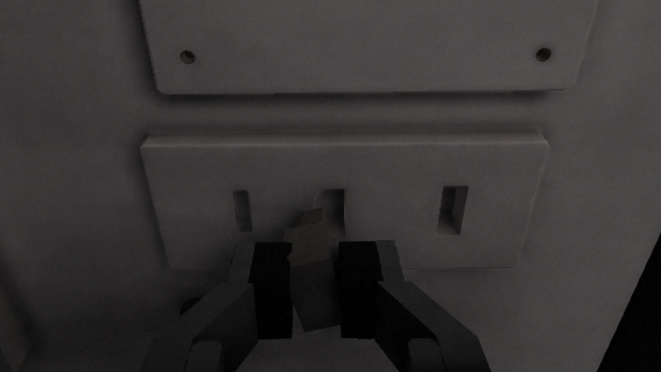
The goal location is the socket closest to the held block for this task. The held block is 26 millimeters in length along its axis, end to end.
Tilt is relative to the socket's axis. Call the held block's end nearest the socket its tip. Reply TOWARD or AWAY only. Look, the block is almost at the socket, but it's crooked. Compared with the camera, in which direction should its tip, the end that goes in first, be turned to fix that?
TOWARD
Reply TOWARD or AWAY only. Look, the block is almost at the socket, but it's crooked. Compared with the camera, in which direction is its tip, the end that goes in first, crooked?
AWAY
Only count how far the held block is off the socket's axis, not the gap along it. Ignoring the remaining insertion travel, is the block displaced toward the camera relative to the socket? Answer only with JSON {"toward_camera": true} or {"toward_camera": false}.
{"toward_camera": false}
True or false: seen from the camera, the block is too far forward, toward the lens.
False
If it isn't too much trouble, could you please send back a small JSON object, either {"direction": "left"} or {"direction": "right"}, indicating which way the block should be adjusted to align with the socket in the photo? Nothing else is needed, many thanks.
{"direction": "right"}
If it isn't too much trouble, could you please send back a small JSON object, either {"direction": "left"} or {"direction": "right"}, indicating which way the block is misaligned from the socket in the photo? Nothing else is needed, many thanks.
{"direction": "left"}
